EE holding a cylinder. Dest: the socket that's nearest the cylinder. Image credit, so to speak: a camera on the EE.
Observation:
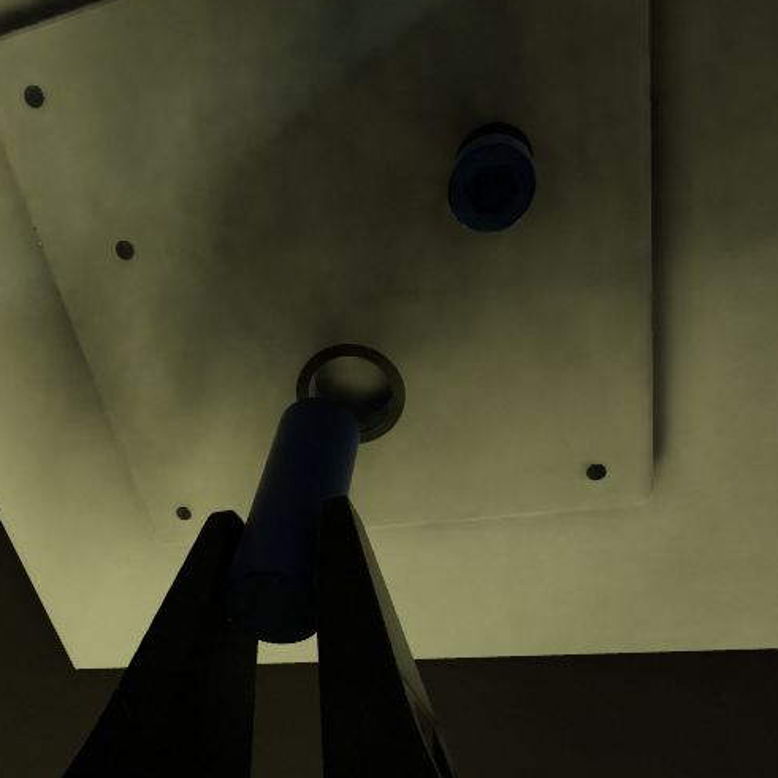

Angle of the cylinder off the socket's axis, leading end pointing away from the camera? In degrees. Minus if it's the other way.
-5.5
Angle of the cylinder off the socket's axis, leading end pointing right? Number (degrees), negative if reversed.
-2.8
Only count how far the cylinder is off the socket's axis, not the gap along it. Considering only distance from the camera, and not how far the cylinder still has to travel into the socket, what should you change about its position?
Move it closer to the camera
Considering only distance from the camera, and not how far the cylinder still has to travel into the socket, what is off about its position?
It is too far from the camera
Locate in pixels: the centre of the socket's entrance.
(350, 395)
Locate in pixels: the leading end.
(319, 431)
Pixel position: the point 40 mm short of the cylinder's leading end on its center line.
(282, 570)
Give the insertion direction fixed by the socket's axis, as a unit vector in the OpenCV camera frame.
[0.24, -0.58, 0.78]
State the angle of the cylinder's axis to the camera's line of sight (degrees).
35.3 degrees
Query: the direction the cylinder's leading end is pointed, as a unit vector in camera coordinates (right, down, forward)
[0.22, -0.66, 0.72]
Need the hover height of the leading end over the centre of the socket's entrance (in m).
0.0104 m
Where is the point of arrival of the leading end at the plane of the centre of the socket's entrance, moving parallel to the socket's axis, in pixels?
(328, 407)
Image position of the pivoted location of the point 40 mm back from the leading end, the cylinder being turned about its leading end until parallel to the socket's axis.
(276, 549)
